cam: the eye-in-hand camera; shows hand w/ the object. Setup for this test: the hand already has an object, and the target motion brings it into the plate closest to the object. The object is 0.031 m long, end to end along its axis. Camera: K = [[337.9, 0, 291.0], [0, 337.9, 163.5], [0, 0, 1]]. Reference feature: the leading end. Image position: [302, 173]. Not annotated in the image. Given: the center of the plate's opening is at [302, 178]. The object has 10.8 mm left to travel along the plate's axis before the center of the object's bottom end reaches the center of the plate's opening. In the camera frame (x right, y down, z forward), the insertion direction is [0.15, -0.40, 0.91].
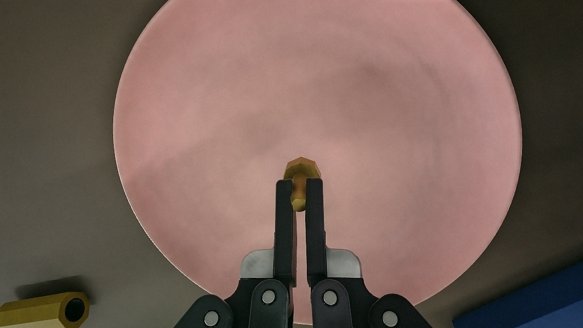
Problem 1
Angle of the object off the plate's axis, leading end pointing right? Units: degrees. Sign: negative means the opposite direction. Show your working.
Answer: Leading end at [302, 173]
30 mm back along its center line: [299, 203]
If it were straight, that would be at [292, 207]
The difference has a component of 5.2 px right
At about 2.67 px/mm, that's 5.2 / 2.67 = 1.9 mm
Its rear end leans asin(1.9 / 30) = 4° that way, so its leading end points left
Answer: -4
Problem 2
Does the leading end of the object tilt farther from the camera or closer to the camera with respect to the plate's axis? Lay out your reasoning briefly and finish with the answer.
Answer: If it were straight, the object would be seen about 26° from end-on
It's seen about 22° from end-on
Its rear end leans 26 - 22 = 4° closer to the camera, so its leading end points farther from the camera
Answer: Farther
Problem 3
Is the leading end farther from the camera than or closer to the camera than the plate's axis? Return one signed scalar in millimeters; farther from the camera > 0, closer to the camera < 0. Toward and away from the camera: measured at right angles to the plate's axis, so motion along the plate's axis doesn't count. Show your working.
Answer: Leading end at [302, 173], plate at [302, 178]
Gap along the axis ≈ 10.8 mm
Pushed straight in, it lands at [304, 163]
Its miss has a component of 14.9 px closer to the camera
Scale that way ≈ 1.84 px/mm
Offset = 14.9 / 1.84 = 8.1 mm
Answer: -8.1
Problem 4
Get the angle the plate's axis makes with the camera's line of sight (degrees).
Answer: 27
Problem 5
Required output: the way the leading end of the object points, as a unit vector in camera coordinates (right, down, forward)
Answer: [0.07, -0.35, 0.93]
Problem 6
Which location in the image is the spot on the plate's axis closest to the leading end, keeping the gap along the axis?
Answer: [300, 188]
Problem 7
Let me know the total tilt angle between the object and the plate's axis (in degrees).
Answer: 5
